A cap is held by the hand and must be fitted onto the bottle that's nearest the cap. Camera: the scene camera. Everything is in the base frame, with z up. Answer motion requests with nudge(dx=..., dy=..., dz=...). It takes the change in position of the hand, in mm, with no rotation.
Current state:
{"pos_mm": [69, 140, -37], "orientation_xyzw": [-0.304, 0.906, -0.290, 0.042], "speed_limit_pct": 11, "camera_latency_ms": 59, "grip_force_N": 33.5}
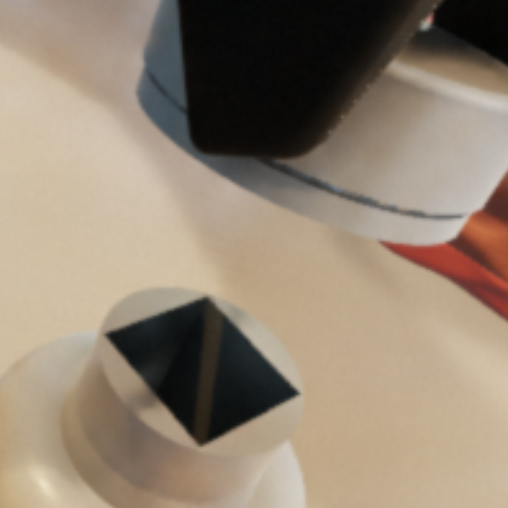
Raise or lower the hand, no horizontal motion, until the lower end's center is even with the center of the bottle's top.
nudge(dx=0, dy=0, dz=-35)
